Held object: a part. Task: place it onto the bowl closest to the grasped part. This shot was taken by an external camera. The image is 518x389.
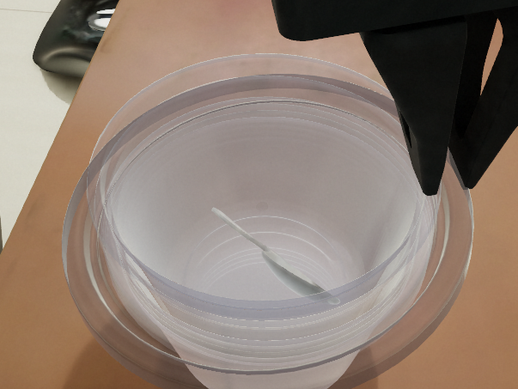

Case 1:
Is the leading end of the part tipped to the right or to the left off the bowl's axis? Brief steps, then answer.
Leading end at (264, 219)
10 mm back along its center line: (260, 197)
If it were straight, that would be at (263, 197)
The difference has a component of 3.0 px to the left
At about 3.46 px/mm, that's 3.0 / 3.46 = 0.9 mm
Its upper end leans asin(0.9 / 10) = 5° that way, so its leading end points to the right
=> right

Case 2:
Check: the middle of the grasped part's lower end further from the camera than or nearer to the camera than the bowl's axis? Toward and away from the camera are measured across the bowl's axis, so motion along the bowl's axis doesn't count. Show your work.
Leading end at (264, 219), bowl at (262, 161)
Gap along the axis ≈ 6.6 mm
Pushed straight on, it lands at (264, 233)
Its miss has a component of 71.8 px nearer to the camera
Scale that way ≈ 2.36 px/mm
Offset = 71.8 / 2.36 = 30.4 mm
=> nearer

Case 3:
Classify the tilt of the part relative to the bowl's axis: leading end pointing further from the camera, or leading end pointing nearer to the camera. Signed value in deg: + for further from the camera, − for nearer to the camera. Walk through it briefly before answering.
If it were straight, the part would be seen about 39° from end-on
It's seen about 40° from end-on
Its upper end leans 40 - 39 = 1° further from the camera, so its leading end points nearer to the camera
=> -1

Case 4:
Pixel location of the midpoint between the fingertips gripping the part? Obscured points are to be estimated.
(443, 179)

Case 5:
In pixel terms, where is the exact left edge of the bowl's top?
(87, 164)

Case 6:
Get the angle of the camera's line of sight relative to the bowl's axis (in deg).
44 degrees

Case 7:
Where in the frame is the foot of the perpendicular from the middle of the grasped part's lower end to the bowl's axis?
(262, 147)
